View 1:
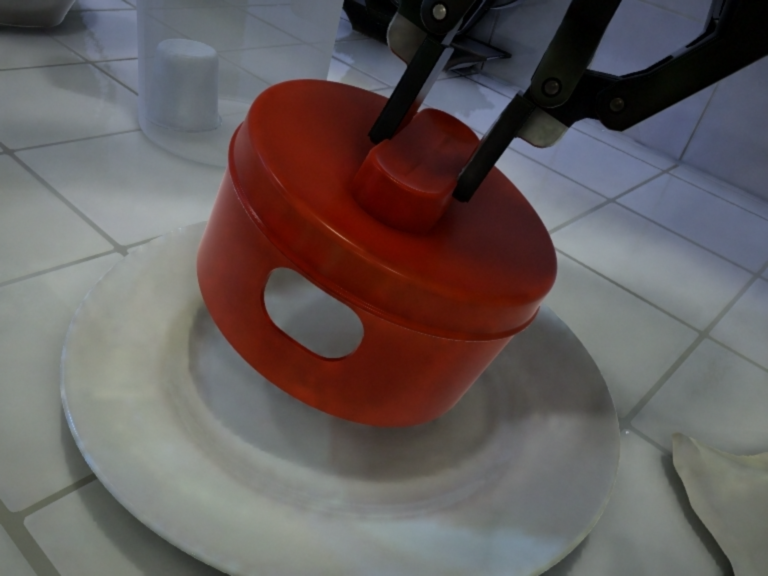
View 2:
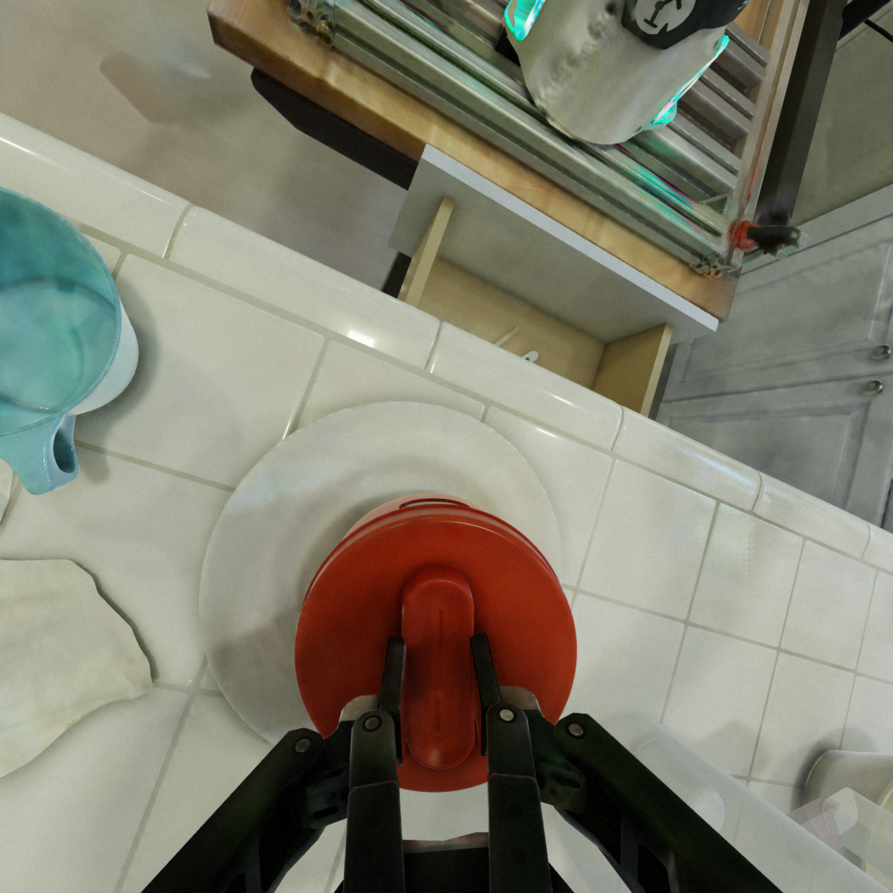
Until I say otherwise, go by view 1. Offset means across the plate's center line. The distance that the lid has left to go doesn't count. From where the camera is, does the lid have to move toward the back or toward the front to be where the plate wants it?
front
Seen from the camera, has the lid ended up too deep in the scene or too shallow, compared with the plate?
Too deep
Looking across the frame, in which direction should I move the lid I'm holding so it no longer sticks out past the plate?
To the right.
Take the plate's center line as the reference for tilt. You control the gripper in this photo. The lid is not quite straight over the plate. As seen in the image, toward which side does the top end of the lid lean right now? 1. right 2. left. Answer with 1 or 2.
1
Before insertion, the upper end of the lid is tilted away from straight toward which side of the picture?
Right
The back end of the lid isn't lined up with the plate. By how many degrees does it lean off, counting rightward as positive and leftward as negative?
+14°
